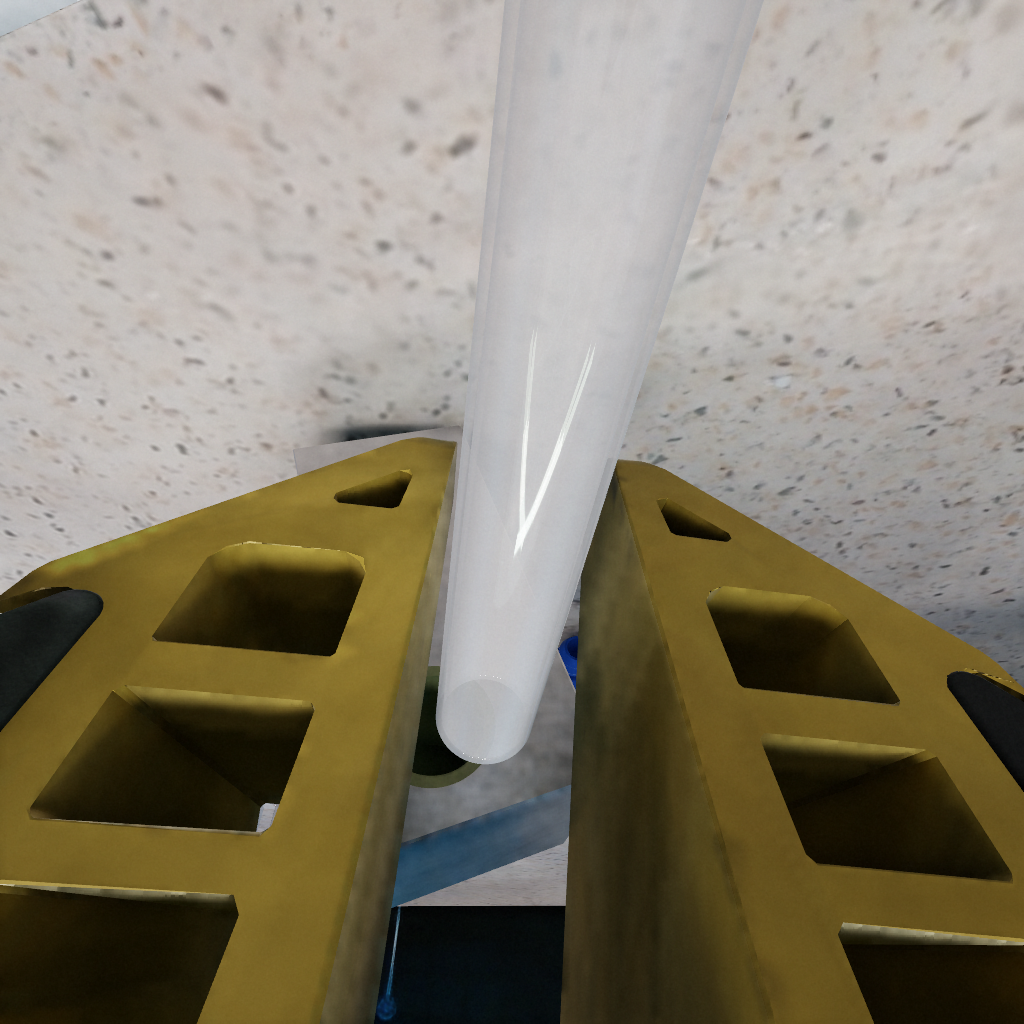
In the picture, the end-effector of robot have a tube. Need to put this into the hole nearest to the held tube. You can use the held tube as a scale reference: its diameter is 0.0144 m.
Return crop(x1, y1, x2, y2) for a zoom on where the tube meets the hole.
crop(240, 370, 750, 880)
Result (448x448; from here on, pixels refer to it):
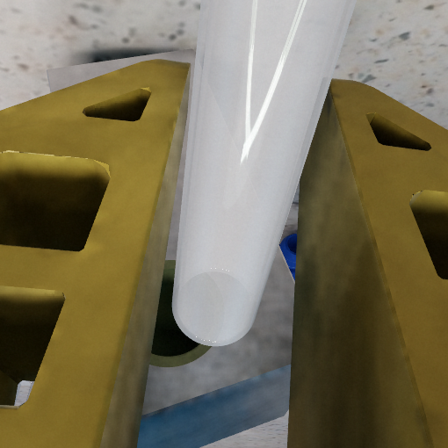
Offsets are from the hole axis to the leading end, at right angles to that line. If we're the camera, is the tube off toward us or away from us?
toward us
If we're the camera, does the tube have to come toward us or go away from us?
away from us
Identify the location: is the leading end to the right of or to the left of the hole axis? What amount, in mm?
7.9 mm right
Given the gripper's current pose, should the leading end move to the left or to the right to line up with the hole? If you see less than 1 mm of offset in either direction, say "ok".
Left
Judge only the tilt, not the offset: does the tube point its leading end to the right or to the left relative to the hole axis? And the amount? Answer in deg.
1 degree left
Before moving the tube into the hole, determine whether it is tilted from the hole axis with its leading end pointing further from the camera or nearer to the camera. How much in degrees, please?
5 degrees nearer
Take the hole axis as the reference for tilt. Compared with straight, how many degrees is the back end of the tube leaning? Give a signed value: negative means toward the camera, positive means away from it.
+5°
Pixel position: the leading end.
(214, 305)
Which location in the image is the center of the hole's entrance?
(170, 310)
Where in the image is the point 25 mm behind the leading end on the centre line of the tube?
(232, 217)
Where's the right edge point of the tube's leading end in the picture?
(256, 310)
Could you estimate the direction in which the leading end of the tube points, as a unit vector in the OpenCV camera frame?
[-0.13, 0.72, 0.68]
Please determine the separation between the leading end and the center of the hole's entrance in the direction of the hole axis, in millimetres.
14.3
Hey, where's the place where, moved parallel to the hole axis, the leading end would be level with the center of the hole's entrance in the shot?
(208, 336)
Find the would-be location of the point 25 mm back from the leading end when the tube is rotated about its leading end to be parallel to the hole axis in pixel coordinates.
(229, 230)
